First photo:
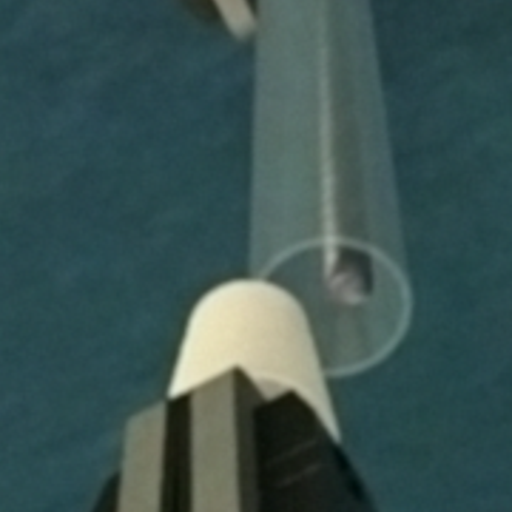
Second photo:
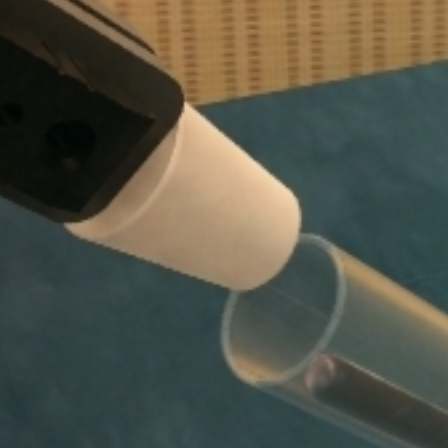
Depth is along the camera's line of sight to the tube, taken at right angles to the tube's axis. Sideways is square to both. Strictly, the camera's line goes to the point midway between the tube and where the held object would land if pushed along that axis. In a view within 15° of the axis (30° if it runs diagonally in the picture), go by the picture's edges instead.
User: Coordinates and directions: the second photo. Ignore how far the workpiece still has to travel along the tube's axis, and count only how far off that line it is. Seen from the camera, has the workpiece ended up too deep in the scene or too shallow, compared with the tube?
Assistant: Too deep
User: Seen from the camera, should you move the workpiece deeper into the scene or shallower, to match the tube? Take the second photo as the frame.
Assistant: Shallower
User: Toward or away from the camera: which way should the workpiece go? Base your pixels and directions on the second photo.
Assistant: Toward the camera
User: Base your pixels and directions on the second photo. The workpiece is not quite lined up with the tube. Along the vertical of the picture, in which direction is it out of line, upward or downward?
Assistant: Upward
